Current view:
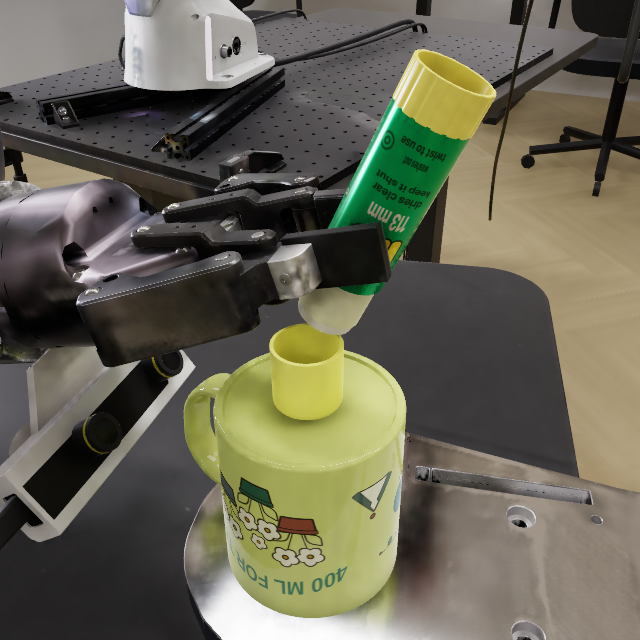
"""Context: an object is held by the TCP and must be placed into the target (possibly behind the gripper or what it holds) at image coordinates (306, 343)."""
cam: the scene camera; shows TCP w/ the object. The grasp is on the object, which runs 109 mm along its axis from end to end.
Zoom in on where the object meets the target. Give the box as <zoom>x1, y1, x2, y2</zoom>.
<zoom>170, 90, 480, 400</zoom>
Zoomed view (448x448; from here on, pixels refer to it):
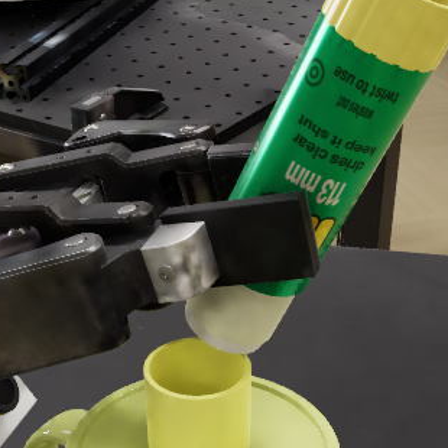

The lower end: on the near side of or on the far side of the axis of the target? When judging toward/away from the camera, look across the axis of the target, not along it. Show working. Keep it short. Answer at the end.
Lower end at [223, 325], target at [197, 366]
Gap along the axis ≈ 7.9 mm
Pushed straight in, it lands at [223, 347]
Its miss has a component of 18.8 px to the far side
Scale that way ≈ 1.96 px/mm
Offset = 18.8 / 1.96 = 9.6 mm
Final answer: far side

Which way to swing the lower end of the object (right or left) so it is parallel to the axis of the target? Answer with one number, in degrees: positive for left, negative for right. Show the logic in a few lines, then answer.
Lower end at [223, 325]
50 mm back along its center line: [298, 186]
If it were straight, that would be at [222, 164]
The difference has a component of 75.1 px right
At about 3.84 px/mm, that's 75.1 / 3.84 = 19.6 mm
Its top leans asin(19.6 / 50) = 23° that way, so its lower end points left
Final answer: -23

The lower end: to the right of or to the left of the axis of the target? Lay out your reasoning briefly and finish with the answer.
Lower end at [223, 325], target at [197, 366]
Gap along the axis ≈ 7.9 mm
Pushed straight in, it lands at [223, 347]
Its miss has a component of 26.7 px right
Scale that way ≈ 3.45 px/mm
Offset = 26.7 / 3.45 = 7.7 mm
Final answer: right

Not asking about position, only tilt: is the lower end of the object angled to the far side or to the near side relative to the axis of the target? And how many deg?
far side, 7°

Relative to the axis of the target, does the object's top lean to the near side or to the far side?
near side

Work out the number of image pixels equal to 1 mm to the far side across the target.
2.0

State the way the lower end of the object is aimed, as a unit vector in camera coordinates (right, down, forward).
[-0.38, 0.71, 0.59]
